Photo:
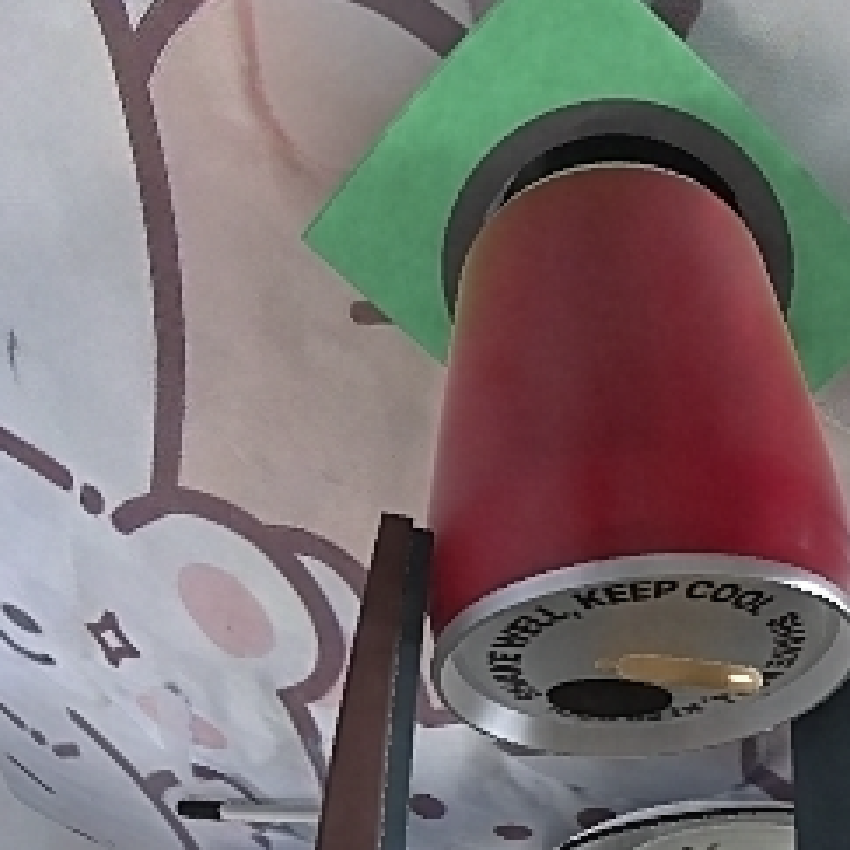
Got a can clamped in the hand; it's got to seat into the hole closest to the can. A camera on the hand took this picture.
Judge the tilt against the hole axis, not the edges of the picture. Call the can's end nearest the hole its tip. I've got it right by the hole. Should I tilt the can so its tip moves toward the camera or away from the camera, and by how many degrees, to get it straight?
Tip away from the camera, 18.1°
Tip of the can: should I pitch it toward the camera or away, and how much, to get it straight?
Away, 18.1°
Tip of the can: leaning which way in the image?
Left
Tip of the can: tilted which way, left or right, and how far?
7.0° to the left
